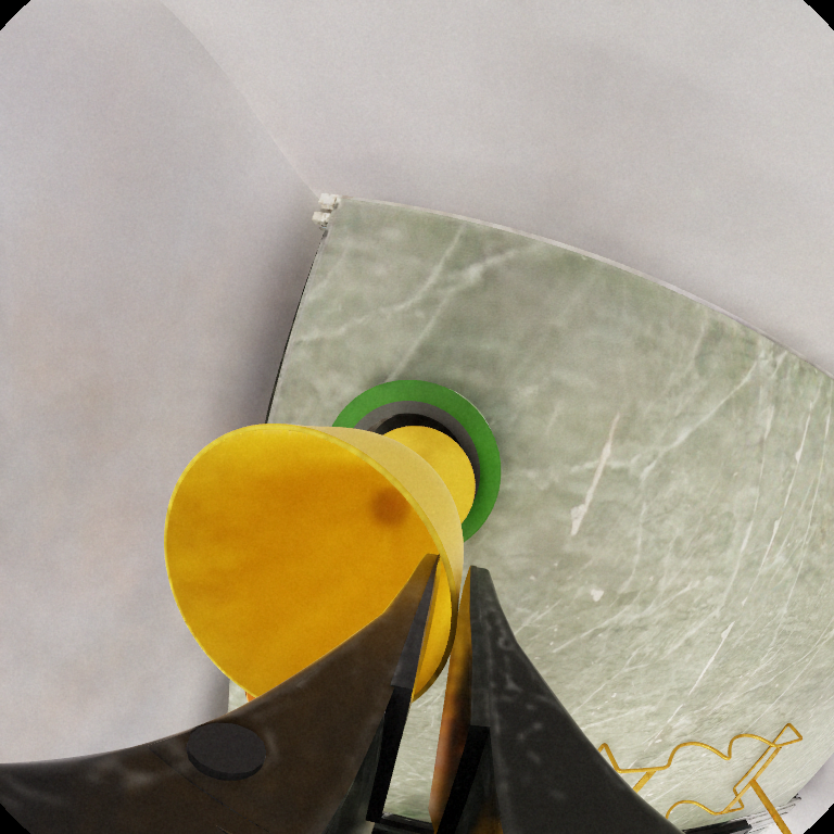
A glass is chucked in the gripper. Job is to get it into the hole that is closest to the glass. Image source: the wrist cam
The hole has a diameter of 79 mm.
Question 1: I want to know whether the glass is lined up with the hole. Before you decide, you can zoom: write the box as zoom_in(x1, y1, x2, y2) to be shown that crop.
zoom_in(120, 290, 530, 700)
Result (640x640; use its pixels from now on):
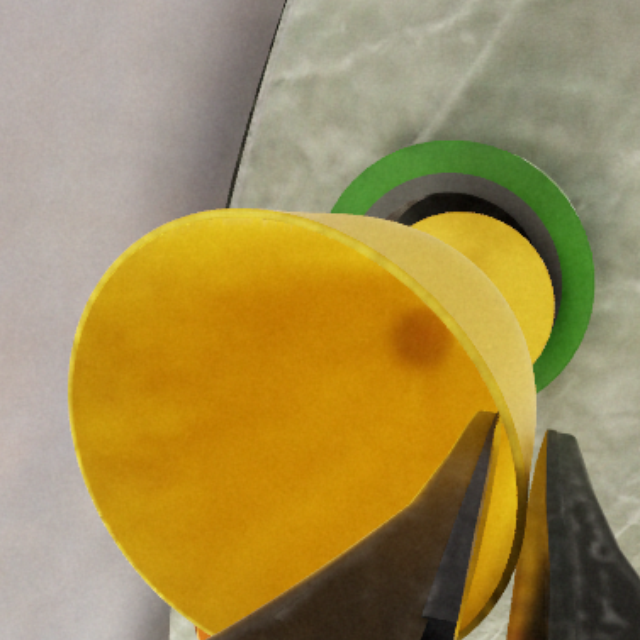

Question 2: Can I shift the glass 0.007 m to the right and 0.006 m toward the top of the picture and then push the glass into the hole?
No. That move goes the wrong way. Swing the glass's rear end 2.4° to the right and 2.8° toward the bottom of the picture, pivoting on its leading end. Shift the glass 0.007 m to the left and 0.006 m toward the top of the picture. Then push it straight in.

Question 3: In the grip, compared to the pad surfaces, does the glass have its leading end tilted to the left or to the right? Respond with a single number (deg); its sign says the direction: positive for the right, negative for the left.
3.0
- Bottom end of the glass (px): [460, 304]
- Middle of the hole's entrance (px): [449, 284]
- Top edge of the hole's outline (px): [449, 192]
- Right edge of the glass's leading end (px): [554, 307]
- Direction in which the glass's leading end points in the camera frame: [0.19, 0.00, 0.98]
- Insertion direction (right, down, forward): [0.15, -0.05, 0.99]

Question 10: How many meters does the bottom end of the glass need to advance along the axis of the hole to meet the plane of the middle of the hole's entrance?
Hard to tell when looking along the axis: roughly 0.006 to 0.033 m. A side view would help.
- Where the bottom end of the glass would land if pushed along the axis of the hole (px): [465, 299]
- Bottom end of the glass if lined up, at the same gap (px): [444, 289]
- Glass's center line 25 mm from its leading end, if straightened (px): [450, 319]
